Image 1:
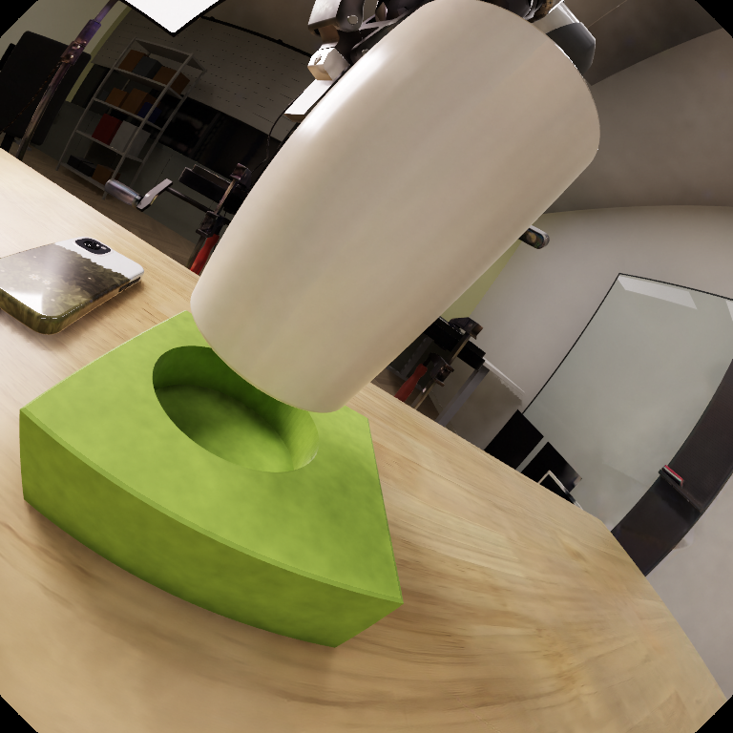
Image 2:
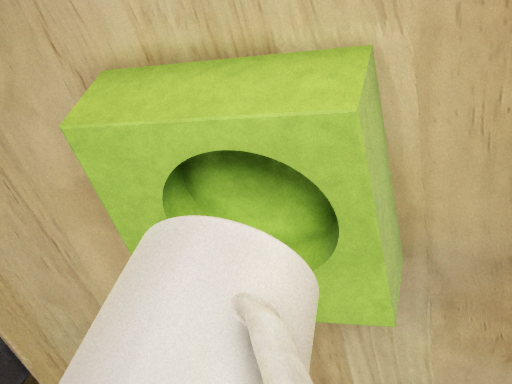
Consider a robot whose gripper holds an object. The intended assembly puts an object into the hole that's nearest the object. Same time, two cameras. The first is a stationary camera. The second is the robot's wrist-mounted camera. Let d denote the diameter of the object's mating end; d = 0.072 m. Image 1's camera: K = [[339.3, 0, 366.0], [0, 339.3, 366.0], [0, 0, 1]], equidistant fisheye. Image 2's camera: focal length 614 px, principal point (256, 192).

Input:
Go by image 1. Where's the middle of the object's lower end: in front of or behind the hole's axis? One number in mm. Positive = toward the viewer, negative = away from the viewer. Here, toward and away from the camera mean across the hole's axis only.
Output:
0.2
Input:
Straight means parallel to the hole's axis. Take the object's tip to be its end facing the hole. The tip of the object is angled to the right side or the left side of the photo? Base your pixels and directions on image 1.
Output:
It is angled to the left side.
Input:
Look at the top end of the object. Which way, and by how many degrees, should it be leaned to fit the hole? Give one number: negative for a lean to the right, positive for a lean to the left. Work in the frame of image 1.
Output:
+6°
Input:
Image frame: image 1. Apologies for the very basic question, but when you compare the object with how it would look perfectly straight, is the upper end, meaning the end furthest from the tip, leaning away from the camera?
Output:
No
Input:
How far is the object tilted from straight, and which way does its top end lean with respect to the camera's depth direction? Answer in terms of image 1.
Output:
2 degrees, top end toward the camera
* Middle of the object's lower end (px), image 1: (271, 344)
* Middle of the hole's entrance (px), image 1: (240, 400)
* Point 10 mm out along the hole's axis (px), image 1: (251, 380)
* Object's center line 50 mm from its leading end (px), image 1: (360, 234)
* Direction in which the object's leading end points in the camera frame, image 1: [-0.65, 0.72, 0.25]
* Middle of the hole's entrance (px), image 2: (248, 220)
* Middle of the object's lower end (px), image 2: (229, 271)
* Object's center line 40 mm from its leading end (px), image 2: (194, 371)
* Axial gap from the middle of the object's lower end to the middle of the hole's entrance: 26.7 mm
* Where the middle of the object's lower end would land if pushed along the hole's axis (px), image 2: (247, 220)
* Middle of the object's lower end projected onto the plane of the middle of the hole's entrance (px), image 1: (239, 400)
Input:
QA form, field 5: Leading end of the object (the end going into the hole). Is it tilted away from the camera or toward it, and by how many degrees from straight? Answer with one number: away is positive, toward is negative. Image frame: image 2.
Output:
-6°
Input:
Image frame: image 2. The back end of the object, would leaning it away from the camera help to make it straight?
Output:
No
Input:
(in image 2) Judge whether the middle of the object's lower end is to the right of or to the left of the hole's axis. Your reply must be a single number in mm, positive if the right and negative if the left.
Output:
-0.3
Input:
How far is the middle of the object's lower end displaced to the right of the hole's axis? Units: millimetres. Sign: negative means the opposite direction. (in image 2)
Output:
-0.3
